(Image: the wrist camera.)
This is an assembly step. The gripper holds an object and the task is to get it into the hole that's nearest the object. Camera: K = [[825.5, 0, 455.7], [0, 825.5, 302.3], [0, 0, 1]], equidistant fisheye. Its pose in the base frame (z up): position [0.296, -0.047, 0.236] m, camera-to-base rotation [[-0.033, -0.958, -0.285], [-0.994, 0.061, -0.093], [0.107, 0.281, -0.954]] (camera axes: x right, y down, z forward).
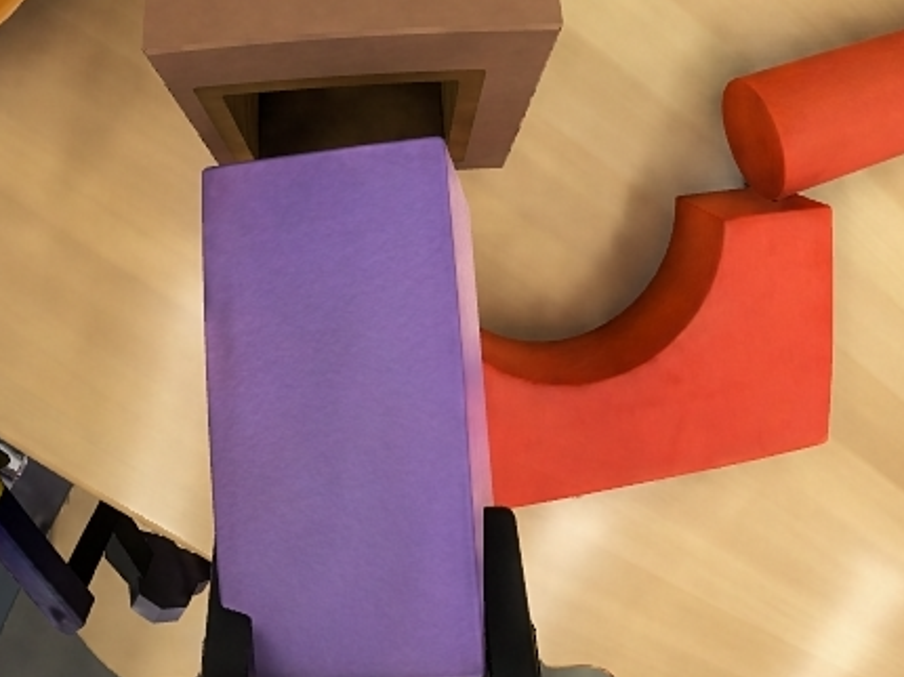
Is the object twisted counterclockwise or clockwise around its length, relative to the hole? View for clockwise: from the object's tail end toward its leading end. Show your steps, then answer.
Across its leading end, its midline runs from (243, 199) to (458, 172)
Matched to the hole, that would run from (238, 194) to (458, 178)
So it's rolled about 10° counterclockwise
Final answer: Counterclockwise
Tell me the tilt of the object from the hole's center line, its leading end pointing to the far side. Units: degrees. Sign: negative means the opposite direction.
+1
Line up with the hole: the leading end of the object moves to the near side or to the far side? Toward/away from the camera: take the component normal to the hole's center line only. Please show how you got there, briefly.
Leading end at (347, 185), hole at (346, 129)
Gap along the axis ≈ 12.6 mm
Pushed straight in, it lands at (344, 114)
Its miss has a component of 14.6 px to the near side
Scale that way ≈ 2.05 px/mm
Offset = 14.6 / 2.05 = 7.1 mm
Final answer: Far side
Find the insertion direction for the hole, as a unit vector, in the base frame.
[0.91, 0.00, -0.42]
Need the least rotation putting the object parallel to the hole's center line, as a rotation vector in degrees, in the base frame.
[0, -1, 0]
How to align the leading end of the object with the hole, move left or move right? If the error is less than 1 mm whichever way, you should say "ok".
ok
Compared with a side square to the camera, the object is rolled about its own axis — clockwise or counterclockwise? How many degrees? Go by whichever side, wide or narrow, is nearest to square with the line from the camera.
Counterclockwise, 12 degrees
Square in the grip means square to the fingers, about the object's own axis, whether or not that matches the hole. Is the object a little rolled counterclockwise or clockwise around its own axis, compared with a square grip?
Counterclockwise
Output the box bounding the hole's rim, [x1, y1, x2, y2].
[220, 80, 460, 169]
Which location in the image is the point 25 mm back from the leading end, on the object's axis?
(356, 336)
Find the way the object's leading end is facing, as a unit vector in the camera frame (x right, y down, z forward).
[-0.08, -0.99, 0.15]
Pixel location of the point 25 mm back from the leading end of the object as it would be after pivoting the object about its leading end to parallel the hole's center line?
(355, 337)
